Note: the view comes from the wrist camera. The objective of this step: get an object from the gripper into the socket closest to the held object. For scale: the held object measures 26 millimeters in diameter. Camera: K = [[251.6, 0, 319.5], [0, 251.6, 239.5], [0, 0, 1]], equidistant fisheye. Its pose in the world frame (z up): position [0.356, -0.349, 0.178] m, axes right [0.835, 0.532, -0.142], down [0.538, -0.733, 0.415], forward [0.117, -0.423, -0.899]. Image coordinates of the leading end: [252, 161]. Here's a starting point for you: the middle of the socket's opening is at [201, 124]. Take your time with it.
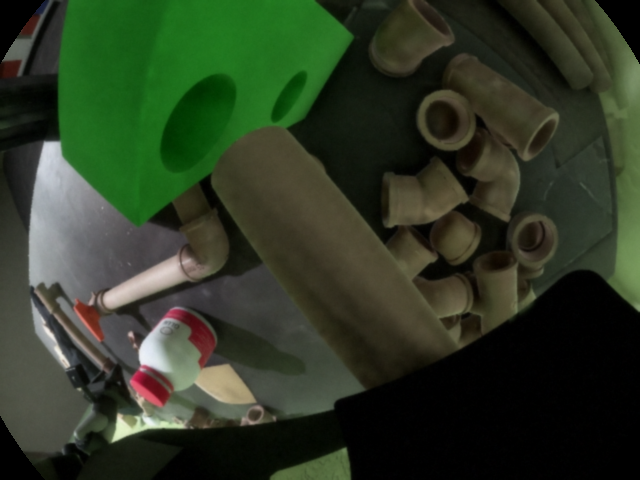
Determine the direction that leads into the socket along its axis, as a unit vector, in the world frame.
[-1.00, 0.00, 0.00]
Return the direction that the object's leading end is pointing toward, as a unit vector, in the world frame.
[-0.92, 0.20, -0.34]
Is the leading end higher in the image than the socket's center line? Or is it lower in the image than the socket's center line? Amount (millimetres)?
lower, 1.4 mm
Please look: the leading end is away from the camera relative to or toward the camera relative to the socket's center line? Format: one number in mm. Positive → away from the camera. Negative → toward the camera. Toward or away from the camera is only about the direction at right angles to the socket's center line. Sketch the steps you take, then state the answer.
Leading end at [252, 161], socket at [201, 124]
Gap along the axis ≈ 15.7 mm
Pushed straight in, it lands at [209, 135]
Its miss has a component of 13.0 px away from the camera
Scale that way ≈ 1.63 px/mm
Offset = 13.0 / 1.63 = 8.0 mm
=> 8.0
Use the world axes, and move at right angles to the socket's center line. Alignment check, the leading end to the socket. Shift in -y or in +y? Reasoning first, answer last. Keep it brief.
Move down in the image ≈ -1.4 mm, along [0.00, -0.95, 0.31]
Move away from the camera ≈ -8.0 mm, along [0.00, -0.31, -0.95]
y: -1.4 × -0.95 + -8.0 × -0.31 = 3.8 mm
=> +y
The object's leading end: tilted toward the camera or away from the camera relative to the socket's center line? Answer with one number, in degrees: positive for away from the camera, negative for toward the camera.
16
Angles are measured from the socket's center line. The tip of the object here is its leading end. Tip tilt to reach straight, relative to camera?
16° toward the camera.
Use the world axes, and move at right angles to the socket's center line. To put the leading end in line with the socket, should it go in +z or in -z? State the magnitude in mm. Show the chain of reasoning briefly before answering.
Move down in the image ≈ -1.4 mm, along [0.00, -0.95, 0.31]
Move away from the camera ≈ -8.0 mm, along [0.00, -0.31, -0.95]
z: -1.4 × 0.31 + -8.0 × -0.95 = 7.2 mm
=> +z, 7.2 mm
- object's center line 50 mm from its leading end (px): [367, 310]
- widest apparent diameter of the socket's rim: 113 px
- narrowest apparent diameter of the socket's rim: 54 px
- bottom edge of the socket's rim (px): [173, 173]
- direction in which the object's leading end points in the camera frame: [-0.61, -0.78, 0.11]
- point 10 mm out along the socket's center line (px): [230, 141]
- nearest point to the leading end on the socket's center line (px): [247, 152]
